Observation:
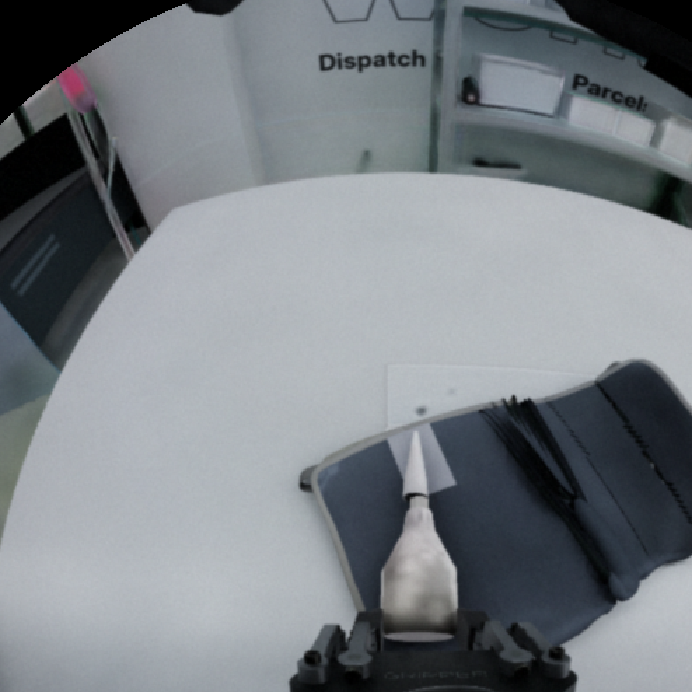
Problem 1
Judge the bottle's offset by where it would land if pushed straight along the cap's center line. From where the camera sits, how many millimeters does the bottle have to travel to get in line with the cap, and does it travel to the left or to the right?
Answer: 2.4 mm, to the left
